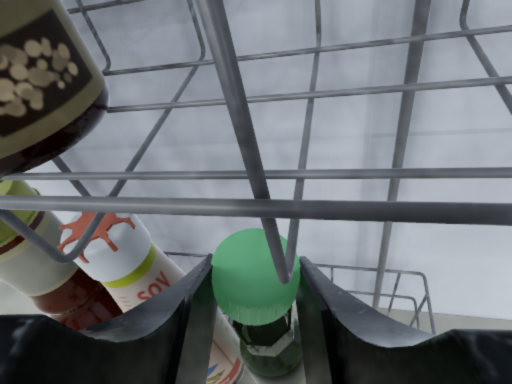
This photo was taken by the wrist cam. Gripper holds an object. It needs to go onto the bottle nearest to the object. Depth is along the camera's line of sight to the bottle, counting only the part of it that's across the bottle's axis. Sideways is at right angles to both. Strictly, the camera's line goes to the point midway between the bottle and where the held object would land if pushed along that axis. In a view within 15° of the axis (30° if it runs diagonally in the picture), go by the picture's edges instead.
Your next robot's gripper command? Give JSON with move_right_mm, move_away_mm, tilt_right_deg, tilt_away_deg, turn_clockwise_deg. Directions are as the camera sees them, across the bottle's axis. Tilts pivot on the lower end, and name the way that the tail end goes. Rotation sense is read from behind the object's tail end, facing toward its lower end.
{"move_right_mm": -2.4, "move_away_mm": -1.1, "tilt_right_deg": -10, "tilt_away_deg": 5, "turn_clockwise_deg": 0}
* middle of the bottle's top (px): (262, 314)
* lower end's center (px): (255, 283)
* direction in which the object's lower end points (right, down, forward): [-0.01, 0.70, 0.72]
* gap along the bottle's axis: 28.3 mm
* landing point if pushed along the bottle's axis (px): (266, 310)
